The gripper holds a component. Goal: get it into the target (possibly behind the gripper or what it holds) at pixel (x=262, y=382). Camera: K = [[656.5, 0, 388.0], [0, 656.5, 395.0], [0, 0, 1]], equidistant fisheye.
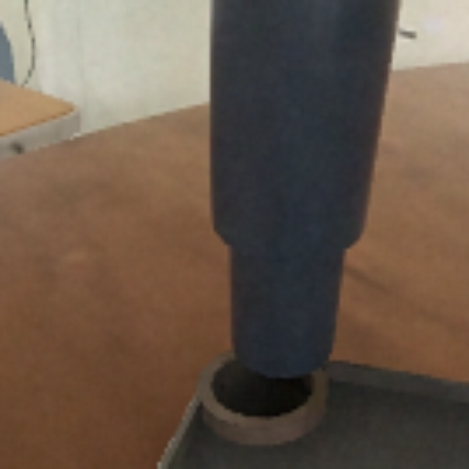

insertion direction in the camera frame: [-0.11, 0.75, 0.65]
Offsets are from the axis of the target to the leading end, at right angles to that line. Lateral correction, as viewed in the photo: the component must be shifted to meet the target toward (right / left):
Left
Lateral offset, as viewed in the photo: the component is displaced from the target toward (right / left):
Right
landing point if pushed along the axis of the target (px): (282,379)
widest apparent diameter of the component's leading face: 102 px
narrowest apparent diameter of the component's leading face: 72 px
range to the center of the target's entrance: 8.3 cm
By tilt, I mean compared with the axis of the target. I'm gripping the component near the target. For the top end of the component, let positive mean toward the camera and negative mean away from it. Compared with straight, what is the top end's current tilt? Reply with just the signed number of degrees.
8
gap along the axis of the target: 6 mm
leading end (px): (282,339)
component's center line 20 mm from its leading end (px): (289,198)
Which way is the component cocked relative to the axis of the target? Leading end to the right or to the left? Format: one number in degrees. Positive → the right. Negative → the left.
-1
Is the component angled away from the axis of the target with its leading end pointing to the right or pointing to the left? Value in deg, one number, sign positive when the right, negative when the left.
-1
